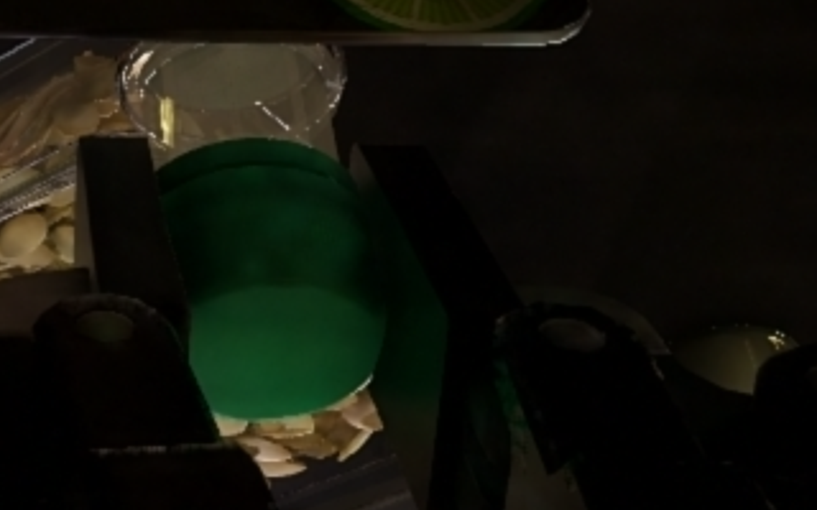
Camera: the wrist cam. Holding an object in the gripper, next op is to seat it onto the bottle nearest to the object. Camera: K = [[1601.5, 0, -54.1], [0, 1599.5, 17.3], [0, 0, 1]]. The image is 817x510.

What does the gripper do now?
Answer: Swing the object's back end 3.5° away from the camera, pivoting on its leading end. Move the object 1.9 mm away from the camera. Then slide it straight on.

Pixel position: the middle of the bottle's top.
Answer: [245, 193]

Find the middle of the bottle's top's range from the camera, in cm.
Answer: 18.1 cm

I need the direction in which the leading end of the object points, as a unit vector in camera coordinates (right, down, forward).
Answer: [0.02, -0.67, 0.74]

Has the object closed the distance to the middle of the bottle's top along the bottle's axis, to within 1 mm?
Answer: No

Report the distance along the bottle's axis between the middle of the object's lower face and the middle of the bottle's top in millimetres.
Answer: 4.5 mm

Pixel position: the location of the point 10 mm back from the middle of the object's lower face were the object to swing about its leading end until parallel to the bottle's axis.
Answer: [253, 293]

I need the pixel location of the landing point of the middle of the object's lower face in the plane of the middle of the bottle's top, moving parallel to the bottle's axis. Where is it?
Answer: [239, 183]
